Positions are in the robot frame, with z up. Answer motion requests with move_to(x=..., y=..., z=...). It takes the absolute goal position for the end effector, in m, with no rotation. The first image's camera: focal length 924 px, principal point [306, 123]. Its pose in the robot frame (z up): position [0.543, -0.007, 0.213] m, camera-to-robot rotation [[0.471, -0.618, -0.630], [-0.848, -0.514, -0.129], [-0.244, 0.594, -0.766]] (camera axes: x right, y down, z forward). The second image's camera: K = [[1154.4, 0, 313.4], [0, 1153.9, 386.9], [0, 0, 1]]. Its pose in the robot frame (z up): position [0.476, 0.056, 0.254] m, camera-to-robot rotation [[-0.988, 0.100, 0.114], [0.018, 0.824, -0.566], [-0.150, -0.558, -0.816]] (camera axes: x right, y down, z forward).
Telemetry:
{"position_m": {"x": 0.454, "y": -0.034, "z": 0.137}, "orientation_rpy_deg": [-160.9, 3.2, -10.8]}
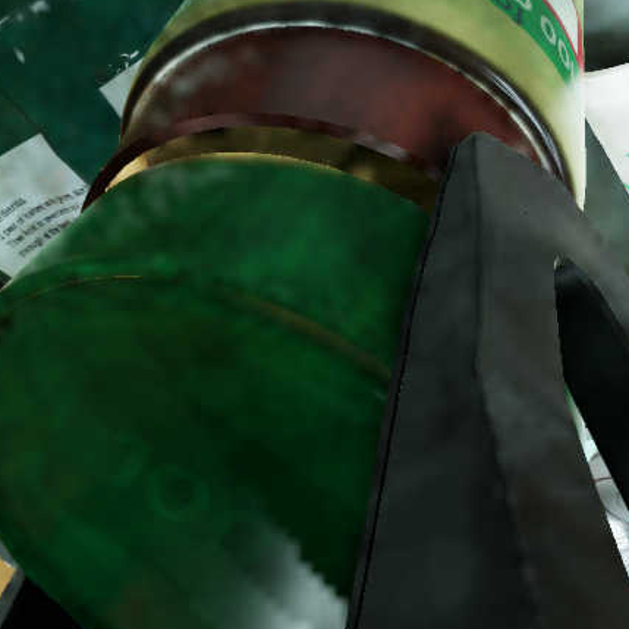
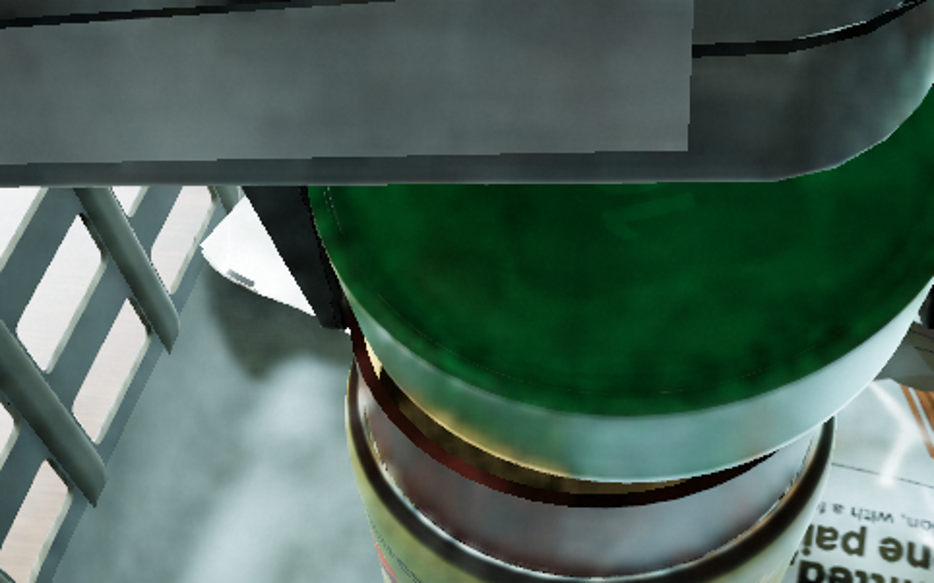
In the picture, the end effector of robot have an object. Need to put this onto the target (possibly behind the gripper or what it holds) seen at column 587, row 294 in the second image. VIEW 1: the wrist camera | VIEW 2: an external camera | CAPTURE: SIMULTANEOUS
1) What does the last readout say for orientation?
[-160.9, 3.2, -10.8]

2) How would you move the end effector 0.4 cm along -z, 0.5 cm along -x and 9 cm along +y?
move_to(x=0.449, y=0.056, z=0.133)

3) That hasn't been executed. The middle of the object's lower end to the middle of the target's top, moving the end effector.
move_to(x=0.458, y=-0.030, z=0.128)
